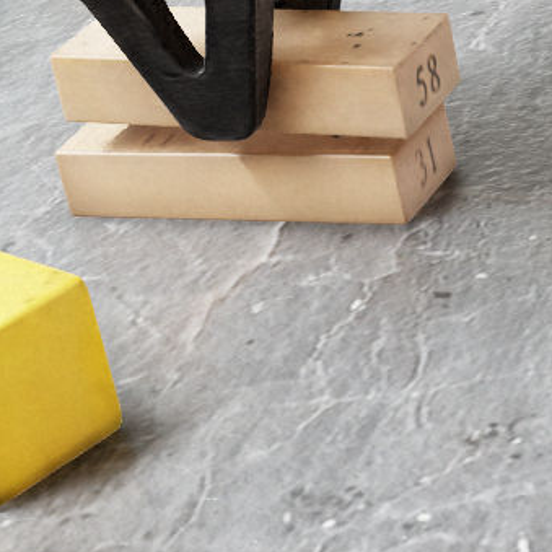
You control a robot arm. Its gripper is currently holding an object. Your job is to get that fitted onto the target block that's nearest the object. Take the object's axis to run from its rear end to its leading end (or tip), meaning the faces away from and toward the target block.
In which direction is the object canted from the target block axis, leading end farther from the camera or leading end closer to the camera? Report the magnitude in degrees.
1 degree farther

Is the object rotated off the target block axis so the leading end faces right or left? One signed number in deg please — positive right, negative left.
-2

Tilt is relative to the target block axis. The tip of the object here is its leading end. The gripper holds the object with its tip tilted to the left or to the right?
The tip is tilted to the left.

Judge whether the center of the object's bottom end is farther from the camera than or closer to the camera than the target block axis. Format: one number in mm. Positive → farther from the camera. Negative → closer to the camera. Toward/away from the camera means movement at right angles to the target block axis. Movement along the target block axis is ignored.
-6

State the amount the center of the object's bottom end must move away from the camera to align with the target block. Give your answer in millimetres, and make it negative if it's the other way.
+6
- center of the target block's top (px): [244, 125]
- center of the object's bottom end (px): [259, 102]
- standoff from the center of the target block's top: 6 mm
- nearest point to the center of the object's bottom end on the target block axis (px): [237, 96]
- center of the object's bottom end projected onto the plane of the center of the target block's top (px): [267, 132]
